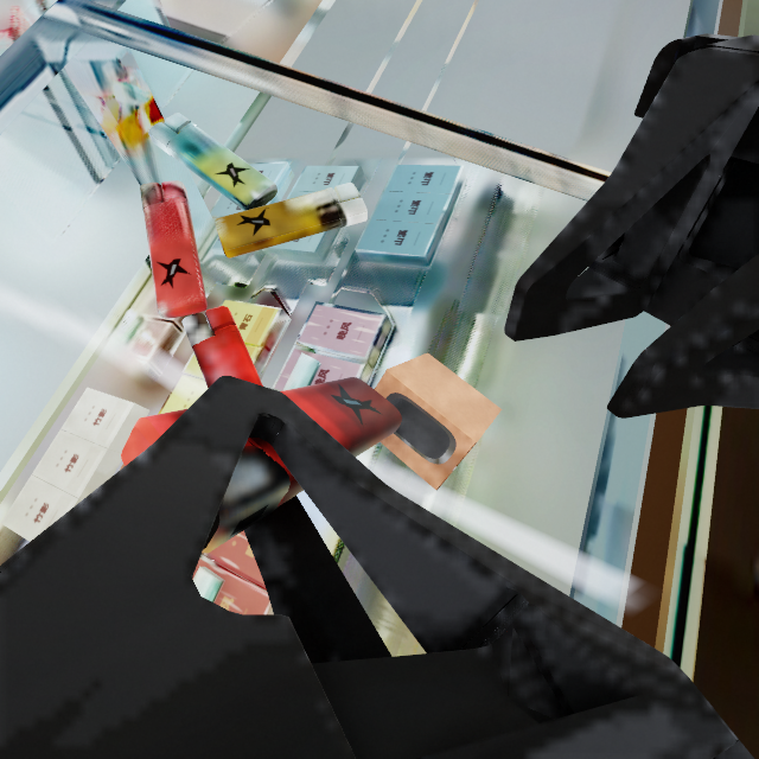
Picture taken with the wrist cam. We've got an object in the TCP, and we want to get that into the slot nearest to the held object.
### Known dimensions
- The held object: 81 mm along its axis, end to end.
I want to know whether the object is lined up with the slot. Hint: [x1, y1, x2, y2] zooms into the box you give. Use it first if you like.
[120, 250, 570, 700]
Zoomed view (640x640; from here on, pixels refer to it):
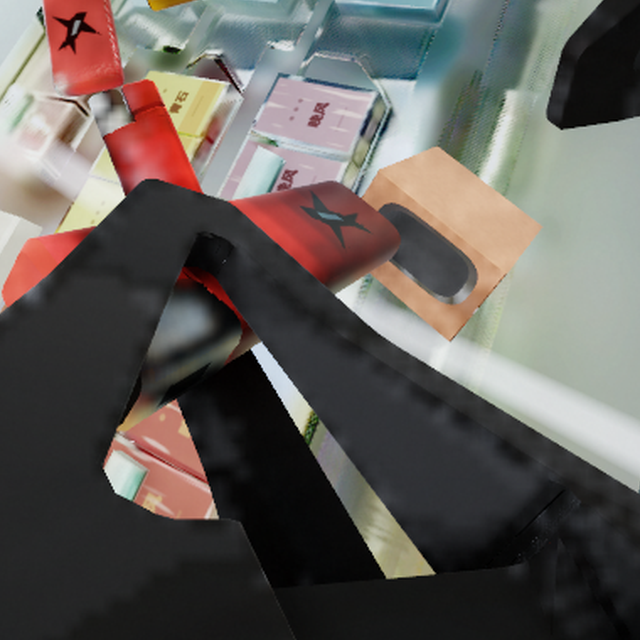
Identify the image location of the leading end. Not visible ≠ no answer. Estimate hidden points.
(359, 219)
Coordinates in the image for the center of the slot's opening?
(421, 253)
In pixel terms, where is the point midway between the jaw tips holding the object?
(167, 230)
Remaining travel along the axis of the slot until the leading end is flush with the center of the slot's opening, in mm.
14.8 mm
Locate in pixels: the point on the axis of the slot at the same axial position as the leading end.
(396, 273)
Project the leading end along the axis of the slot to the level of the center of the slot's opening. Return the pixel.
(386, 205)
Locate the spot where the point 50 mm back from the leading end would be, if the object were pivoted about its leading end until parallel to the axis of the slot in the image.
(209, 300)
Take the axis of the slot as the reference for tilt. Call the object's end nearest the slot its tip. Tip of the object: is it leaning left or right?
Left.
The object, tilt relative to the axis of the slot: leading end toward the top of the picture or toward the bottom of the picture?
down
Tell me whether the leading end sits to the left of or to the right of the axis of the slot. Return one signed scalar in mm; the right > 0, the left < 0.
-9.6
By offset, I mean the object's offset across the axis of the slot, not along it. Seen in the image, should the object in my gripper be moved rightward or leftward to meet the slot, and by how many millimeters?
Rightward, 9.6 mm
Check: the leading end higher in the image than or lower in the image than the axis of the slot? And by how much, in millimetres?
higher, 11.3 mm
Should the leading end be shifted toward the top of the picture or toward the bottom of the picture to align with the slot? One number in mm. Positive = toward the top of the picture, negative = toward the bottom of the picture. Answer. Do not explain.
-11.3
